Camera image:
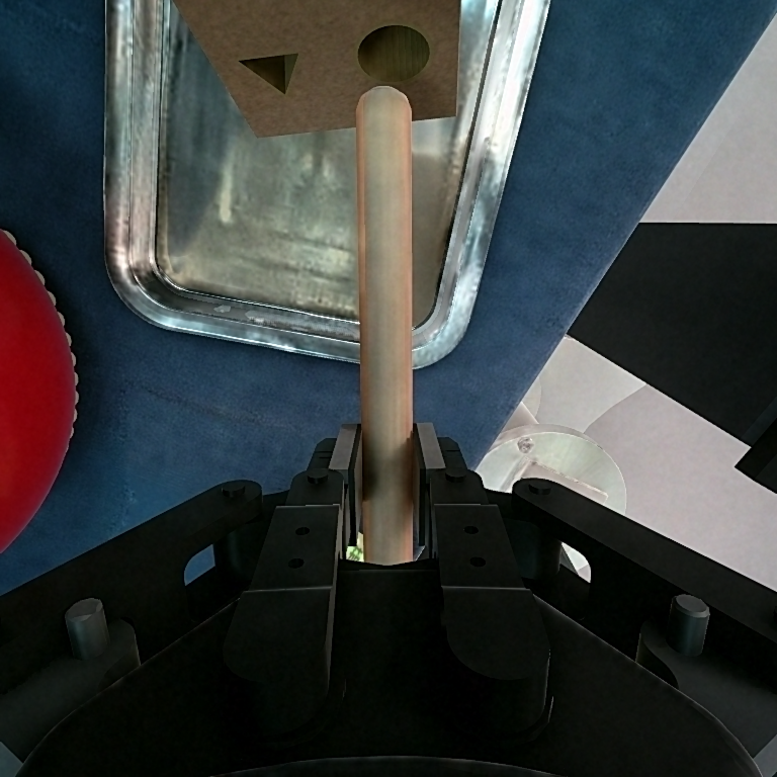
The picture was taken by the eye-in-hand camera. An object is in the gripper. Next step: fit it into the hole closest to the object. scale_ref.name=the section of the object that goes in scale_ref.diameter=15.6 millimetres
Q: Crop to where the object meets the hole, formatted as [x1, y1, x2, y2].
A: [200, 0, 520, 320]
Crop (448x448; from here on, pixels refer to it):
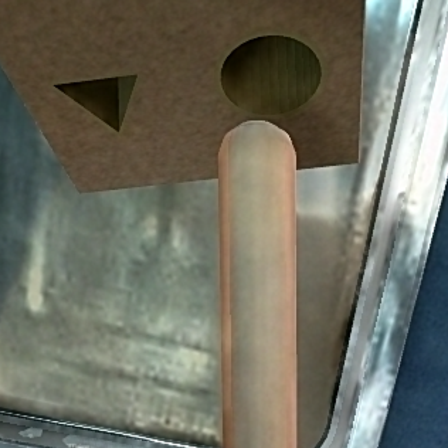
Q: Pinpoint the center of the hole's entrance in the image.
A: [270, 78]
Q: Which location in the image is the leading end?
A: [256, 129]
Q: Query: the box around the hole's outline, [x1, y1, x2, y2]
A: [220, 35, 321, 114]
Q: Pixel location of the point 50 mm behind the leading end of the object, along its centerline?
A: [259, 384]
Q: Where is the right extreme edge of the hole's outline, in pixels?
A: [321, 74]
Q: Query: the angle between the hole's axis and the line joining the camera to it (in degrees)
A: 50°
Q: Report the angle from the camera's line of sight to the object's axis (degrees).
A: 67°
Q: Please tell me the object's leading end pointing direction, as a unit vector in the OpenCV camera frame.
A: [-0.01, -0.99, -0.13]
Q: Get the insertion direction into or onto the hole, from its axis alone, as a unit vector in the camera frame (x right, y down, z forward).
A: [-0.04, -0.99, 0.11]
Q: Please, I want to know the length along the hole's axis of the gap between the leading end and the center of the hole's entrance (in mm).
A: 17.4 mm
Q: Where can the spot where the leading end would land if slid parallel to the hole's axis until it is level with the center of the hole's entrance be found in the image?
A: [253, 50]
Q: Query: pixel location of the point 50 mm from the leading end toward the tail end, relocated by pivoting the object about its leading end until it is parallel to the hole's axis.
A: [266, 370]
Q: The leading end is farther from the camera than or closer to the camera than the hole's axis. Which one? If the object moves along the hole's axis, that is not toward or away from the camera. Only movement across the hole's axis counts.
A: closer
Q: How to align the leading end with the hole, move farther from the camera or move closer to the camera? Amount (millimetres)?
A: farther, 7.4 mm
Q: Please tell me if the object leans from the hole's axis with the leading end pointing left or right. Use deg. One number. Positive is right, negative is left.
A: 2
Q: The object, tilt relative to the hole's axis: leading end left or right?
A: right
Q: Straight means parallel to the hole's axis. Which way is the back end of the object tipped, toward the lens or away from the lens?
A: Away from the lens
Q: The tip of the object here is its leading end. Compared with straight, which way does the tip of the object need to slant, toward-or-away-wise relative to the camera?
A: Away from the camera
